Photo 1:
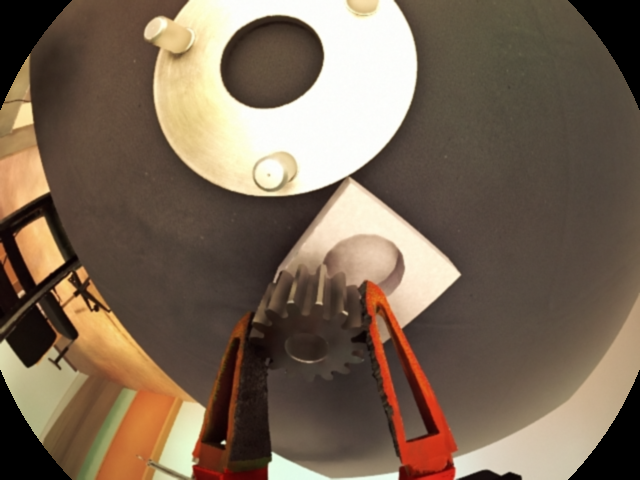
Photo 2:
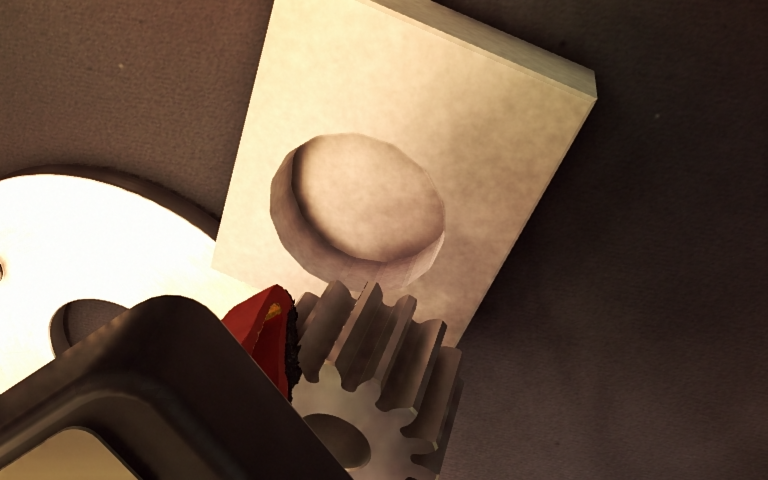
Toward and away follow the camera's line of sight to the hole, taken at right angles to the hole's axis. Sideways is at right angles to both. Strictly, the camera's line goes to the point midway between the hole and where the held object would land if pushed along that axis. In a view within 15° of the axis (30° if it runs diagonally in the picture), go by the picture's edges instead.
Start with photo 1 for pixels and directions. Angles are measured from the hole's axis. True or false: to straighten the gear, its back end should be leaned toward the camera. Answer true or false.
false

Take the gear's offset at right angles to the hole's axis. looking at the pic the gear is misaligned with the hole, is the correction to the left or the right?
to the right

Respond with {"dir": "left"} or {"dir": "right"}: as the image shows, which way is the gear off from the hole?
{"dir": "left"}

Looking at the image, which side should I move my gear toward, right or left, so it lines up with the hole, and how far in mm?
Right, 24.2 mm

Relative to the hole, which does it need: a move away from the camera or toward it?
toward

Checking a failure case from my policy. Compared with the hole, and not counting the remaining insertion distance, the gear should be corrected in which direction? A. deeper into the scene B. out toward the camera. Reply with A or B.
B
